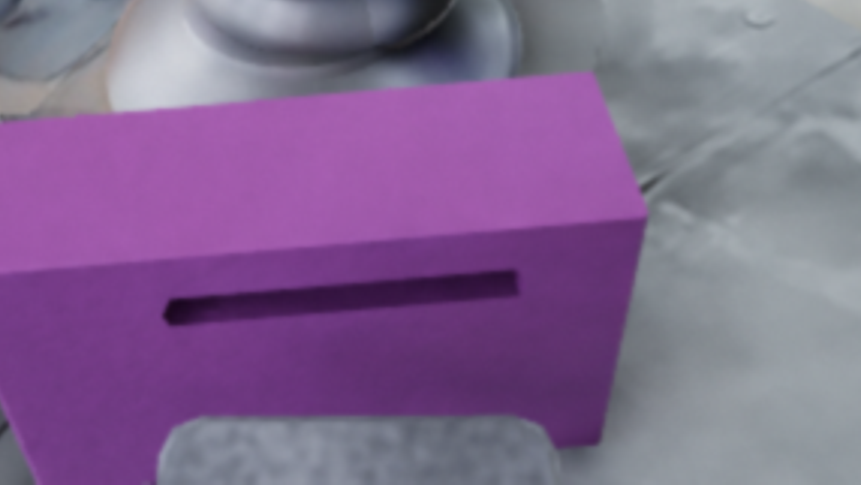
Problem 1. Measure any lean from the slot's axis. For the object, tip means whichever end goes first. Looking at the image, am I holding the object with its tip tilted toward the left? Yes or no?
No

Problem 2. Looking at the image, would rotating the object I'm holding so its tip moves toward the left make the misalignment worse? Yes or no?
No

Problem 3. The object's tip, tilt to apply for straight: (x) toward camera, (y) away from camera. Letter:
y

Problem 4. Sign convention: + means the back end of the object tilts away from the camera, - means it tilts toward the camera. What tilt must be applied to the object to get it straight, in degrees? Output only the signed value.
-10
